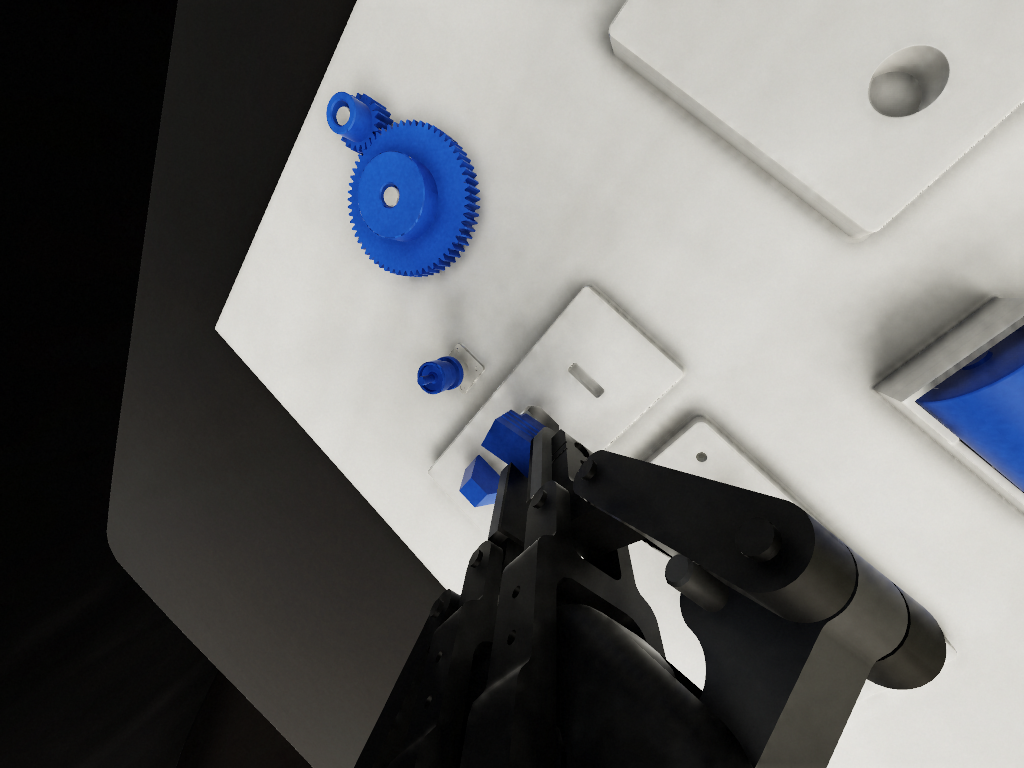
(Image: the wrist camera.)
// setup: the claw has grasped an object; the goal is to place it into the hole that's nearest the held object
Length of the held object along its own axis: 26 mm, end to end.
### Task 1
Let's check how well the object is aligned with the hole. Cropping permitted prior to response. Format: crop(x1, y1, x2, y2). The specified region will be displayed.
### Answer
crop(480, 370, 580, 470)
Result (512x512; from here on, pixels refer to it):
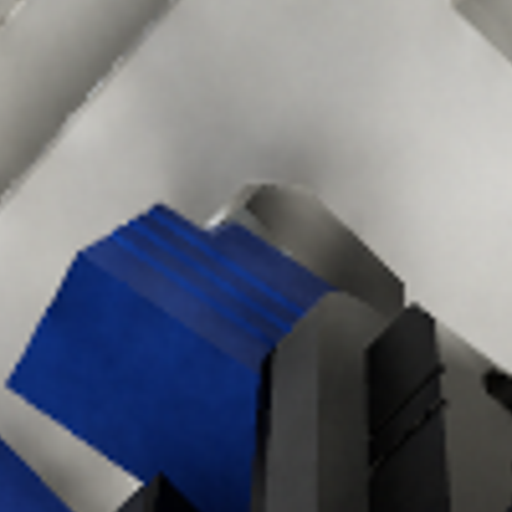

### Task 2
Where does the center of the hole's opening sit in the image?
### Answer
[314, 275]

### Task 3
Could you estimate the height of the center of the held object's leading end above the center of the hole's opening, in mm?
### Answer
3 mm

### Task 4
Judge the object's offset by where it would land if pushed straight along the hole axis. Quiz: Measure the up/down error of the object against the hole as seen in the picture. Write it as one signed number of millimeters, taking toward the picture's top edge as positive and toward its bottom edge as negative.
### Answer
-2 mm

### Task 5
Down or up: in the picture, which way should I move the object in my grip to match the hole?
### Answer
up
